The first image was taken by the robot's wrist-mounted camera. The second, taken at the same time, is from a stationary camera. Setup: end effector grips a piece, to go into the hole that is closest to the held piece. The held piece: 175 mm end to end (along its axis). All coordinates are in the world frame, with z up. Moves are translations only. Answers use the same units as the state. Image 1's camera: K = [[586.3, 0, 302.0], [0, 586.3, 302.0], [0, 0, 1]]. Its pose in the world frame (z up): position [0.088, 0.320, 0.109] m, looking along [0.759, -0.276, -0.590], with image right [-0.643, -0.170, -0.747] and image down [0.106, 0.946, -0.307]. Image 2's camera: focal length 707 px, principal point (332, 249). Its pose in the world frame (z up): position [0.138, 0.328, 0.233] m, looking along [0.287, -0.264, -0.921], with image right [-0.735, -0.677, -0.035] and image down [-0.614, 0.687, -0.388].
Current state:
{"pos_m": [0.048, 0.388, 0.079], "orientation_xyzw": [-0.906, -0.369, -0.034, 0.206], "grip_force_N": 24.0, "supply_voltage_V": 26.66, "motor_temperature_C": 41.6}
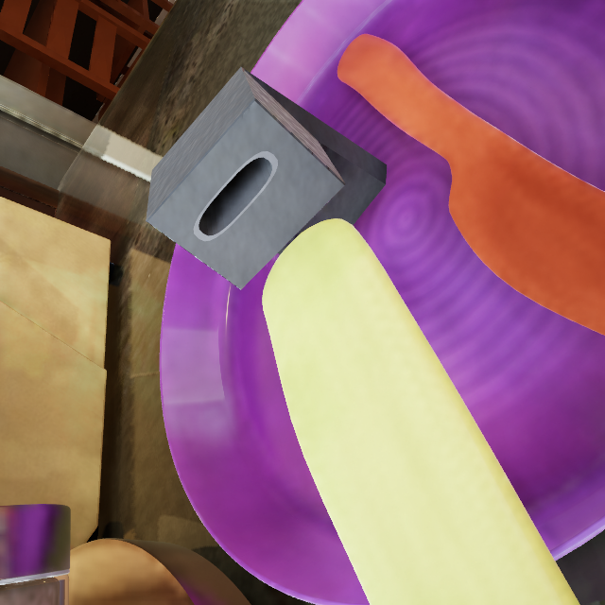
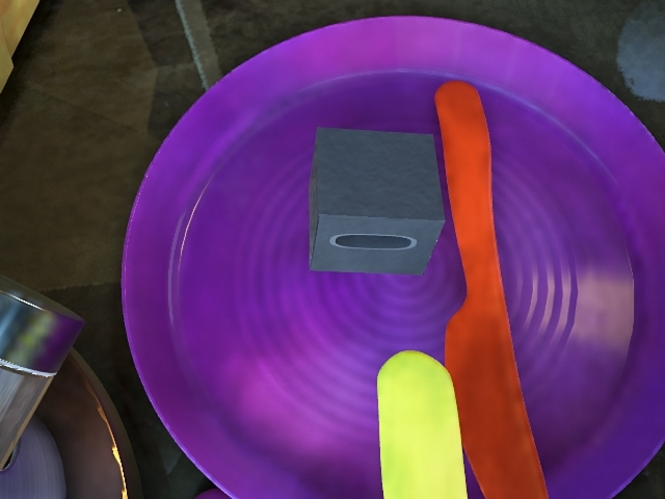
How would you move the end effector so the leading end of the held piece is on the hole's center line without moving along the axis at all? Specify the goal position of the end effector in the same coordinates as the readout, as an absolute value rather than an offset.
[0.054, 0.393, 0.083]
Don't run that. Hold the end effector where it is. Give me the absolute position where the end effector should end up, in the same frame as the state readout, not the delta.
[0.048, 0.388, 0.079]
